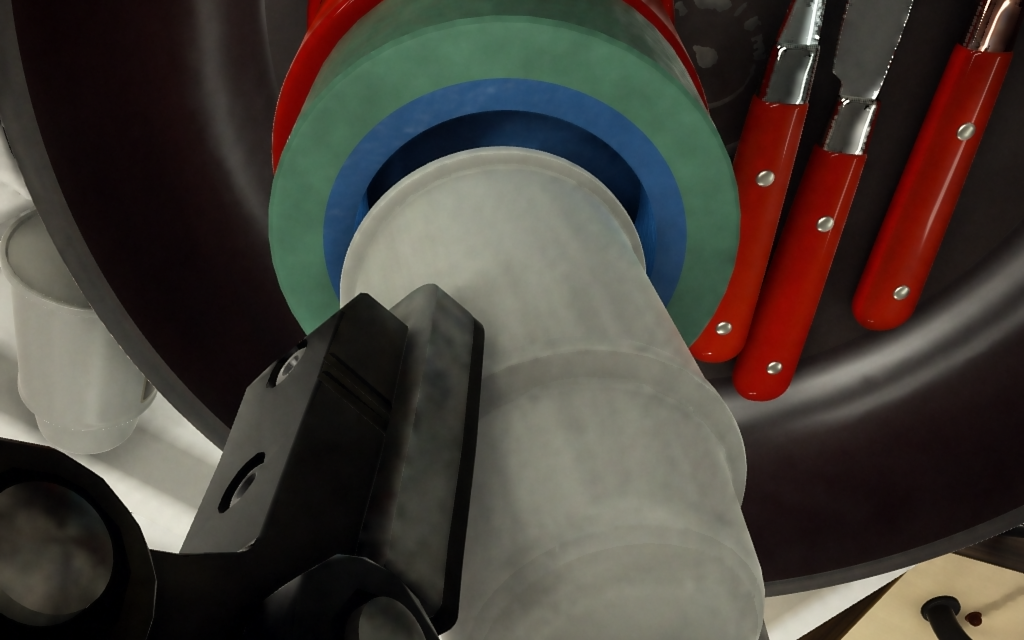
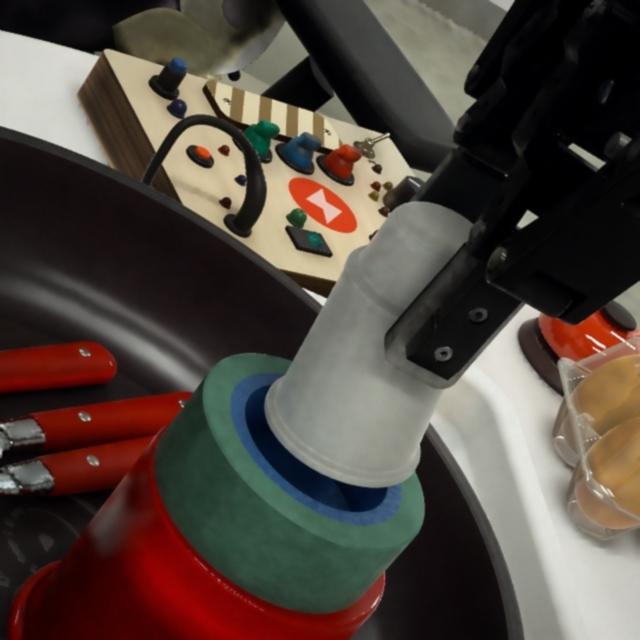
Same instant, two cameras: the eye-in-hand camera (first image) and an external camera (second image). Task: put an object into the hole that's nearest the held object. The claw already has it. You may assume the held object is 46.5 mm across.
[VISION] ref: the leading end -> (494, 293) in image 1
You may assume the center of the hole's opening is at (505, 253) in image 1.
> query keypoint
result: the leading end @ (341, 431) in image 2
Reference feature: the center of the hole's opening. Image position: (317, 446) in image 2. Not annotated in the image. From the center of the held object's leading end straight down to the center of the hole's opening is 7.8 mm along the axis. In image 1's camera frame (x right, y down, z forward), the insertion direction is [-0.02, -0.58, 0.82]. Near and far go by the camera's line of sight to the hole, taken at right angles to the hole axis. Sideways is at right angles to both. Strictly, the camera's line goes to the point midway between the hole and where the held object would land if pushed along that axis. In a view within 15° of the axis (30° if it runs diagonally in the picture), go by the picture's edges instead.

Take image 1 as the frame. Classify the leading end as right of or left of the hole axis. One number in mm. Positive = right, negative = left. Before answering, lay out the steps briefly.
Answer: Leading end at (494, 293), hole at (505, 253)
Gap along the axis ≈ 7.8 mm
Pushed straight in, it lands at (494, 266)
Its miss has a component of 11.1 px left
Scale that way ≈ 6.28 px/mm
Offset = 11.1 / 6.28 = 1.8 mm
Final answer: -1.8
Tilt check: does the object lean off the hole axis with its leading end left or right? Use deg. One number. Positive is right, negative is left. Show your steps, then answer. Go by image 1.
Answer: Leading end at (494, 293)
50 mm back along its center line: (567, 503)
If it were straight, that would be at (496, 550)
The difference has a component of 70.8 px right
At about 9.45 px/mm, that's 70.8 / 9.45 = 7.5 mm
Its back end leans asin(7.5 / 50) = 9° that way, so its leading end points left
Final answer: -9
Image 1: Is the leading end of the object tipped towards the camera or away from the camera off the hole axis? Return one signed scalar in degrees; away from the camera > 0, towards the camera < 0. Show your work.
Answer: Leading end at (494, 293)
50 mm back along its center line: (567, 503)
If it were straight, that would be at (496, 550)
The difference has a component of 38.9 px towards the camera
At about 6.47 px/mm, that's 38.9 / 6.47 = 6.0 mm
Its back end leans asin(6.0 / 50) = 7° that way, so its leading end points away from the camera
Final answer: 7
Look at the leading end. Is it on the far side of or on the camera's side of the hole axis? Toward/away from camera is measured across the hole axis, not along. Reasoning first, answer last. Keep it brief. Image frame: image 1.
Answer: Image 1: leading end at (494, 293), hole at (505, 253)
Image 2: leading end at (341, 431), hole at (317, 446)
Let g be the gap along the axis, d the offset away from image 1's camera, and s the offset to the right in image 1
s ≈ -1.8 mm
In image 1 it looks 6.0 mm out along the axis: 0.51 g + 0.86 d + 0.01 s = 6.0
In image 2 it looks 7.6 mm out along the axis: 0.86 g + 0.49 d + 0.16 s = 7.6
Solving: g = 7.8 mm, d = 2.4 mm
Final answer: far side
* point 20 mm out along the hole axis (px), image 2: (356, 398)
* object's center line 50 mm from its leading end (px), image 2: (412, 290)
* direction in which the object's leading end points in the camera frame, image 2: [-0.37, 0.78, 0.50]
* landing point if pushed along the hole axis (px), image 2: (325, 449)
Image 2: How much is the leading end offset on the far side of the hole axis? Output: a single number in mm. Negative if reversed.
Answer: 1.7
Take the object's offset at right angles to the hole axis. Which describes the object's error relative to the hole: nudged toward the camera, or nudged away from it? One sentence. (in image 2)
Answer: It's nudged away from the camera.
